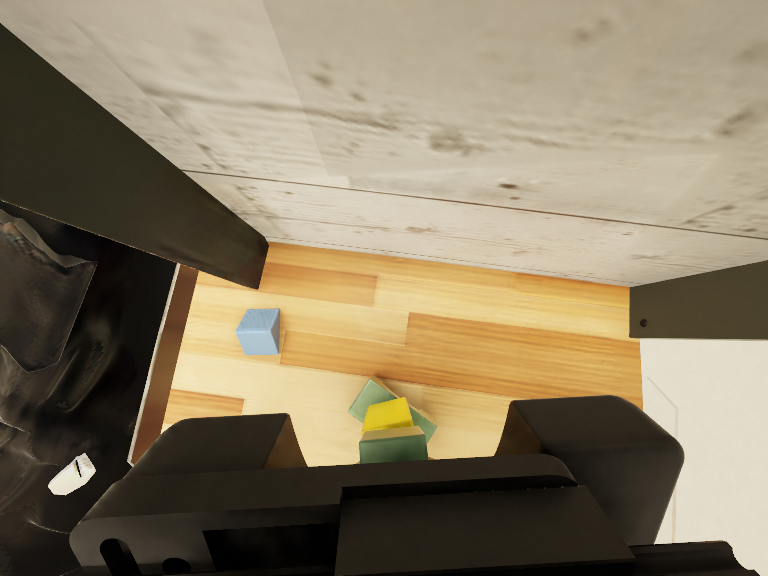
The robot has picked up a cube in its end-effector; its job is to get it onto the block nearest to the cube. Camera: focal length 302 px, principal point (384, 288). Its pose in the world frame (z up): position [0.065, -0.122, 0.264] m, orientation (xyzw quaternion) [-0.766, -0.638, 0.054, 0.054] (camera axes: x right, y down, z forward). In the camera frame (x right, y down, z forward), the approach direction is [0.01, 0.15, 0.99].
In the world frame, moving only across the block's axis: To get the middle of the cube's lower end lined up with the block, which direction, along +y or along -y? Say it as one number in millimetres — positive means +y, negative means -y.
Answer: -1
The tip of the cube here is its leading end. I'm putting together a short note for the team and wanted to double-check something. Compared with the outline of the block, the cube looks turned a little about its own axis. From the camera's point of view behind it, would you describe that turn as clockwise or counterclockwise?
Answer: Clockwise
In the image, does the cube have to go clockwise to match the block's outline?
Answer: No.
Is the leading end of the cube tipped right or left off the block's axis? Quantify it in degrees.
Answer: 1 degree left
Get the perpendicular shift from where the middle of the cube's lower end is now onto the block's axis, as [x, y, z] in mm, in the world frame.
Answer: [-0.4, -0.7, 0.0]
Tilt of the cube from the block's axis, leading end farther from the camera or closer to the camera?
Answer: farther
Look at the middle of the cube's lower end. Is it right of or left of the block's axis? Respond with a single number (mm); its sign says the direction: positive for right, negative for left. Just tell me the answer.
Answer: 1
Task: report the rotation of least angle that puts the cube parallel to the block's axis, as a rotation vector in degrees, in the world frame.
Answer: [2, 8, 0]
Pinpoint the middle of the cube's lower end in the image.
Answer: (394, 459)
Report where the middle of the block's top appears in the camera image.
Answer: (392, 452)
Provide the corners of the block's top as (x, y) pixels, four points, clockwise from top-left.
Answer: (360, 431), (411, 418), (425, 474), (372, 487)
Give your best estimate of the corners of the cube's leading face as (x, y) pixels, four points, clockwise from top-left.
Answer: (363, 431), (419, 425), (426, 489), (367, 495)
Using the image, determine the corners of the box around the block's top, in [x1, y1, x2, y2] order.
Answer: [360, 418, 425, 487]
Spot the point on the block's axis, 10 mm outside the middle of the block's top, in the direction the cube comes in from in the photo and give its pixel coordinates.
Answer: (392, 460)
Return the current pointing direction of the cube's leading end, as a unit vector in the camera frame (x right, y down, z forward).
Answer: [0.01, 0.30, 0.95]
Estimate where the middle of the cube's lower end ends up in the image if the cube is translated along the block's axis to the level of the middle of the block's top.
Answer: (393, 453)
